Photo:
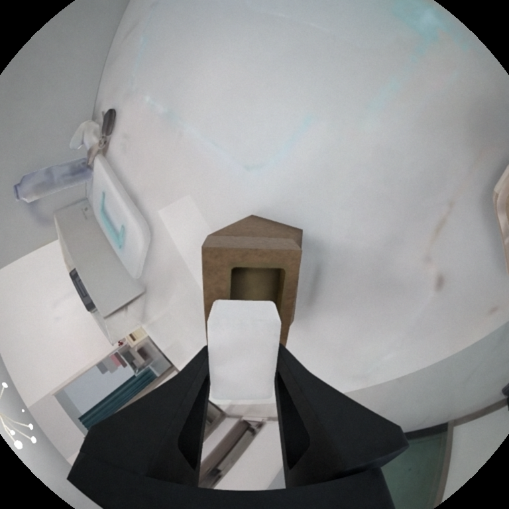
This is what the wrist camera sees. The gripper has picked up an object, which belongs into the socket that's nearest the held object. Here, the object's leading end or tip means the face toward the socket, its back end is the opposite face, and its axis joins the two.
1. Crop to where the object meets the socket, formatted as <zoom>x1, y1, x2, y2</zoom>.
<zoom>160, 230, 330, 400</zoom>
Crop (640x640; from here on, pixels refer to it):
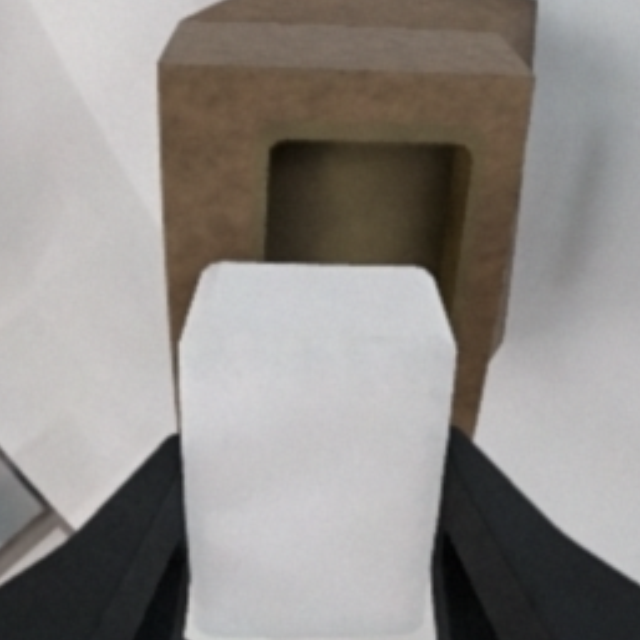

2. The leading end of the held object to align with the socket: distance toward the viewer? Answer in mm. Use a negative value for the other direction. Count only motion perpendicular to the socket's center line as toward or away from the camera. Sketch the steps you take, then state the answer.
Leading end at (309, 420), socket at (358, 282)
Gap along the axis ≈ 31.4 mm
Pushed straight in, it lands at (305, 305)
Its miss has a component of 18.6 px away from the viewer
Scale that way ≈ 4.46 px/mm
Offset = 18.6 / 4.46 = 4.2 mm
Final answer: 4.2

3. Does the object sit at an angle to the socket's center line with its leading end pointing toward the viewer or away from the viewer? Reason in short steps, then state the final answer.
Leading end at (309, 420)
20 mm back along its center line: (309, 502)
If it were straight, that would be at (314, 518)
The difference has a component of 15.3 px toward the viewer
At about 4.71 px/mm, that's 15.3 / 4.71 = 3.2 mm
Its back end leans asin(3.2 / 20) = 9° that way, so its leading end points away from the viewer
Final answer: Away

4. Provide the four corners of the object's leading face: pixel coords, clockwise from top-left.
(194, 257), (432, 263), (407, 545), (208, 541)

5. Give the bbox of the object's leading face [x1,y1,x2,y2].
[194, 257, 432, 545]

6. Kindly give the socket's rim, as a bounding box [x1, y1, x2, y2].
[259, 138, 474, 395]

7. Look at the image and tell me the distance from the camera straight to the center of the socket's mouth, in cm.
14.8 cm

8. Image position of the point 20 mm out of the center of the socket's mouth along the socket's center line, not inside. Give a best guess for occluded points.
(367, 349)

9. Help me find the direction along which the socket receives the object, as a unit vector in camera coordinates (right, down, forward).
[-0.07, -0.34, 0.94]

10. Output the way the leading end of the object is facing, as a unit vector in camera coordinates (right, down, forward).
[-0.05, -0.18, 0.98]
